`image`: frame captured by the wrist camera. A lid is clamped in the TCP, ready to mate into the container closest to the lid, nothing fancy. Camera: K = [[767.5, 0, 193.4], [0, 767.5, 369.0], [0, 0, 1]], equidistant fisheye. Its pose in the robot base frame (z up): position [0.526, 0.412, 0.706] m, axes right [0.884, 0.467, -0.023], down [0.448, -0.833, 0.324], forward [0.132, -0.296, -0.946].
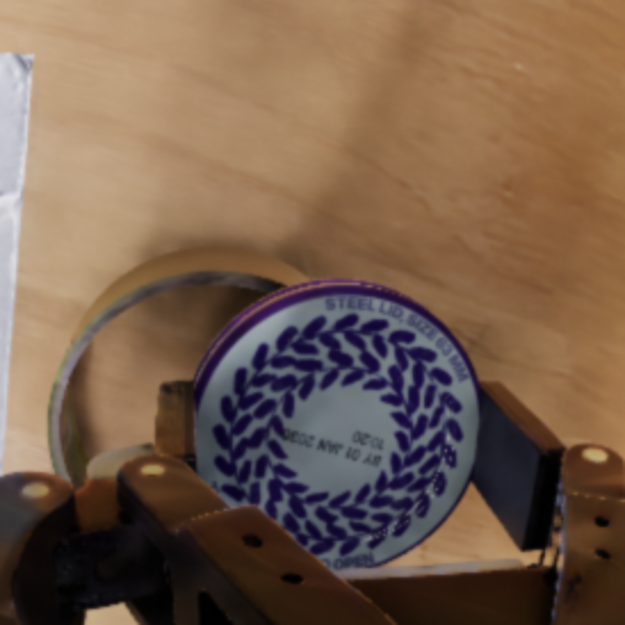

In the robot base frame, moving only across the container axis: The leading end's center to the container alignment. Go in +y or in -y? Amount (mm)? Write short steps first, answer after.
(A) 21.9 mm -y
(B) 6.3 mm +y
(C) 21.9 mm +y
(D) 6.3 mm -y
Move right ≈ -27.9 mm, along [0.78, 0.63, 0.00]
Move away from the camera ≈ 5.6 mm, along [0.63, -0.78, 0.00]
y: -27.9 × 0.63 + 5.6 × -0.78 = -21.9 mm
Answer: A
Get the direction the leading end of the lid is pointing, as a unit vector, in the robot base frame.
[0.01, -0.09, -1.00]
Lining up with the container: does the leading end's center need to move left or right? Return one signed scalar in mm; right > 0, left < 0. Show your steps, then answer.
Leading end at (333, 428), container at (213, 438)
Gap along the axis ≈ 18.3 mm
Pushed straight in, it lands at (322, 398)
Its miss has a component of 114.7 px right
Scale that way ≈ 4.1 px/mm
Offset = 114.7 / 4.1 = 28.0 mm
Answer: -28.0
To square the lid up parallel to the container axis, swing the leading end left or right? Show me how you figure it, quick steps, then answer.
Leading end at (333, 428)
10 mm back along its center line: (342, 443)
If it were straight, that would be at (340, 446)
The difference has a component of 2.6 px right
At about 4.77 px/mm, that's 2.6 / 4.77 = 0.5 mm
Its back end leans asin(0.5 / 10) = 3° that way, so its leading end points left
Answer: Right
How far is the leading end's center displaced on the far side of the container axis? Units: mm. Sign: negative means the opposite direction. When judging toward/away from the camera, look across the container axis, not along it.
-5.6
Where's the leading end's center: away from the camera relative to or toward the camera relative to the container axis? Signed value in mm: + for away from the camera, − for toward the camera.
-5.6
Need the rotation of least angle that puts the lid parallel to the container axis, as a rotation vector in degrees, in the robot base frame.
[5, 0, 0]
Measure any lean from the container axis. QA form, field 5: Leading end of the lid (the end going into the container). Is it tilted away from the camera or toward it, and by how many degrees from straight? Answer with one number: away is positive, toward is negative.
4°
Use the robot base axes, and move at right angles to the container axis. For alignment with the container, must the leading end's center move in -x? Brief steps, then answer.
Move right ≈ -27.9 mm, along [0.78, 0.63, 0.00]
Move away from the camera ≈ 5.6 mm, along [0.63, -0.78, 0.00]
x: -27.9 × 0.78 + 5.6 × 0.63 = -18.2 mm
Answer: Yes
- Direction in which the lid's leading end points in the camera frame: [-0.02, -0.24, 0.97]
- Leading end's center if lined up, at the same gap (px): (213, 471)
